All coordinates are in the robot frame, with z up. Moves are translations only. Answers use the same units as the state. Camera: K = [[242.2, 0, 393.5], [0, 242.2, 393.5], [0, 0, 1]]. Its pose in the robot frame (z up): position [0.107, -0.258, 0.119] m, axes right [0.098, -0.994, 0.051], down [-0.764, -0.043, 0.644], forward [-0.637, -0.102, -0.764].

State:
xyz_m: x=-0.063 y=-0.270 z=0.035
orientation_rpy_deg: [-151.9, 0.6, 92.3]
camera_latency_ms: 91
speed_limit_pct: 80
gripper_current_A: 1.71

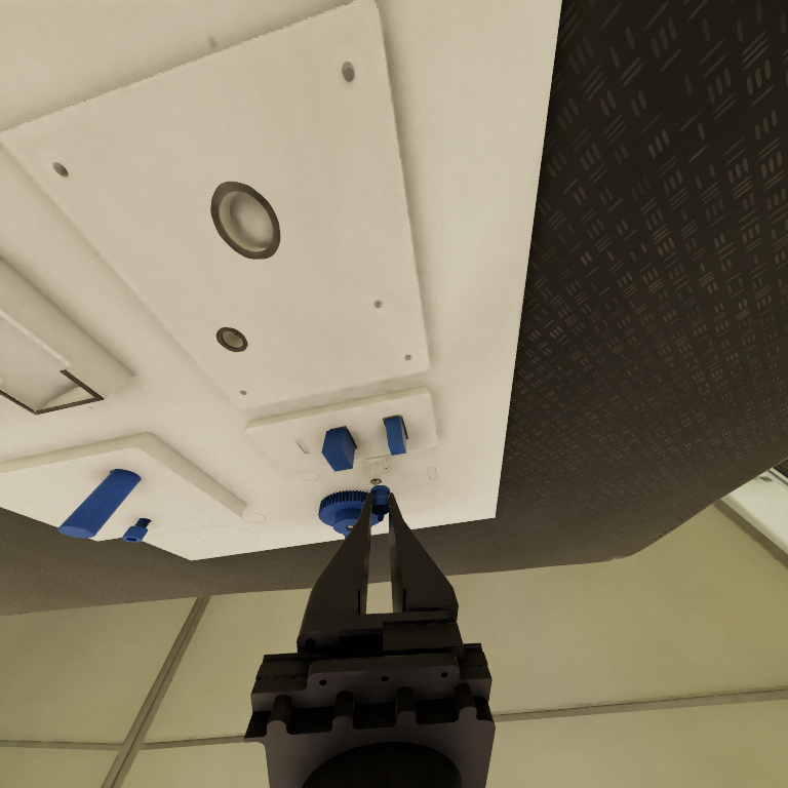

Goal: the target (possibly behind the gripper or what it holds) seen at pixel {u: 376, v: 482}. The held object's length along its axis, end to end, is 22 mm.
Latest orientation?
[-151.9, 0.6, 92.3]
